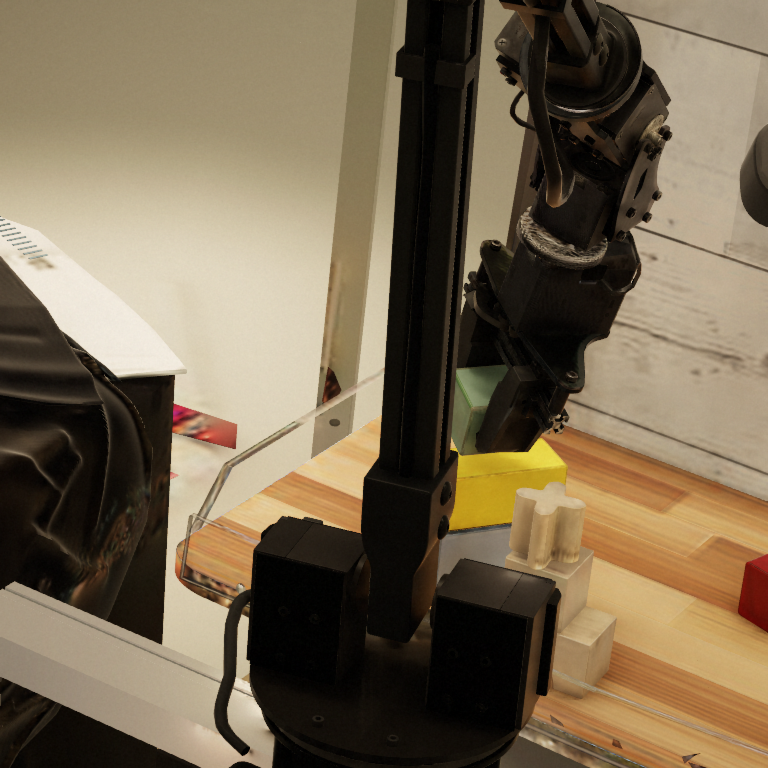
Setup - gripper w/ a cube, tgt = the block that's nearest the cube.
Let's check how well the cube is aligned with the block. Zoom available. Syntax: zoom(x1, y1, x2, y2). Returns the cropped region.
zoom(310, 290, 630, 610)
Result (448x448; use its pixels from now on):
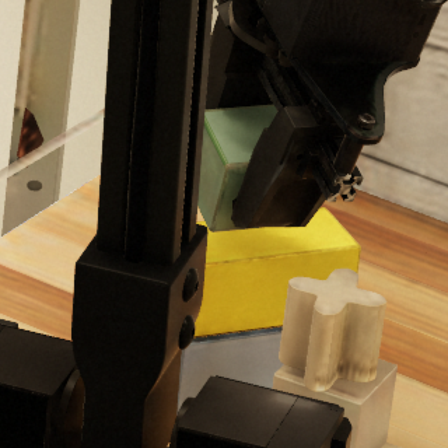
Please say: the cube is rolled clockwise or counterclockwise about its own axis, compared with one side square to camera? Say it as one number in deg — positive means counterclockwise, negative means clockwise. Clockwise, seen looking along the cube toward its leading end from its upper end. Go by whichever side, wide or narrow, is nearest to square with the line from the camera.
29.6
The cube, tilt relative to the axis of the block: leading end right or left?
left
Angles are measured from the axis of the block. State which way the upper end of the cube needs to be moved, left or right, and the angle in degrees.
Left, 6.1 degrees
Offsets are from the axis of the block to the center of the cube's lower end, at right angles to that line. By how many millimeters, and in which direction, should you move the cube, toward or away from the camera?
18 mm away from the camera
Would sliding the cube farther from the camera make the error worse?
No
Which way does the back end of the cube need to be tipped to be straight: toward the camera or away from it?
The back end needs to be tipped away from the camera.
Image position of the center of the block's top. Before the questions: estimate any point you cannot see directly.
(262, 234)
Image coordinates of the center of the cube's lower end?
(236, 200)
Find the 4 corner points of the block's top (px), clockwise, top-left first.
(162, 224), (326, 205), (363, 245), (197, 266)
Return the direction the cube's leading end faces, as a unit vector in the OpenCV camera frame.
[-0.17, 0.74, 0.64]
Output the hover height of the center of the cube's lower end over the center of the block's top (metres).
0.021 m
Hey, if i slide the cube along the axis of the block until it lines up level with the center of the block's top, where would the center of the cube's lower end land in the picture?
(229, 257)
